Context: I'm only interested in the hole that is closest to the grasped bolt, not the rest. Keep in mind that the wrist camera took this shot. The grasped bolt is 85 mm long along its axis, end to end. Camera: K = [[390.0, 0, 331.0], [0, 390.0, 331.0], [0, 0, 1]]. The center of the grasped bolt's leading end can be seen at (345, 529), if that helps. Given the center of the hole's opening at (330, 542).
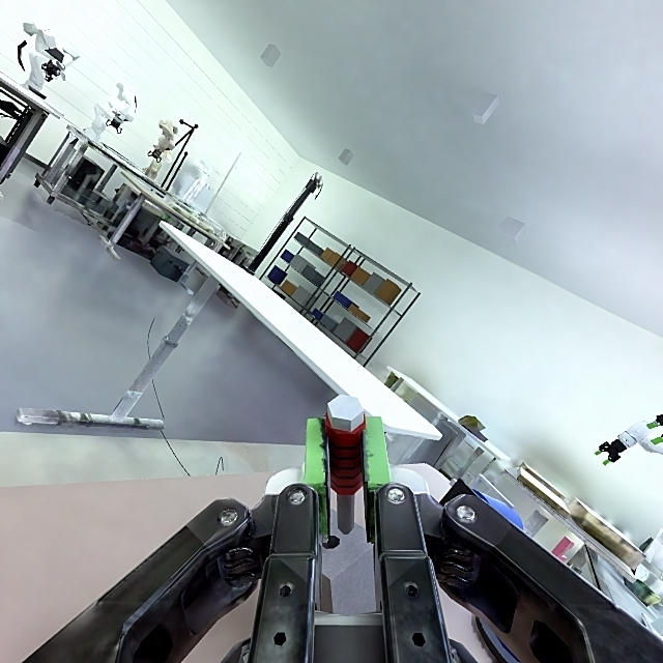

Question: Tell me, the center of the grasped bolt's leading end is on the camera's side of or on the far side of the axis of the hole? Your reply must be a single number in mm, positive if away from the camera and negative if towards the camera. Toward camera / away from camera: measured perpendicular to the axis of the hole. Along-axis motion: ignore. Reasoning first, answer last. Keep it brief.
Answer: Leading end at (345, 529), hole at (330, 542)
Gap along the axis ≈ 7.7 mm
Pushed straight in, it lands at (346, 543)
Its miss has a component of 3.2 px towards the camera
Scale that way ≈ 1.42 px/mm
Offset = 3.2 / 1.42 = 2.3 mm
Final answer: -2.3
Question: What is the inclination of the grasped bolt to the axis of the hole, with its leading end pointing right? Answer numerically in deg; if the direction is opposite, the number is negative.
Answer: -2
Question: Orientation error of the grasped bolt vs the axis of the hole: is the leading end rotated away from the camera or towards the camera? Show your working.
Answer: If it were straight, the grasped bolt would be seen about 53° from end-on
It's seen about 28° from end-on
Its rear end leans 53 - 28 = 25° towards the camera, so its leading end points away from the camera
Final answer: Away
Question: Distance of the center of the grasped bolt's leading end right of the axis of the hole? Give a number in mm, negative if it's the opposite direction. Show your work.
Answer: Leading end at (345, 529), hole at (330, 542)
Gap along the axis ≈ 7.7 mm
Pushed straight in, it lands at (346, 543)
Its miss has a component of 16.3 px right
Scale that way ≈ 2.02 px/mm
Offset = 16.3 / 2.02 = 8.1 mm
Final answer: +8.1
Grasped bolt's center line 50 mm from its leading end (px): (345, 466)
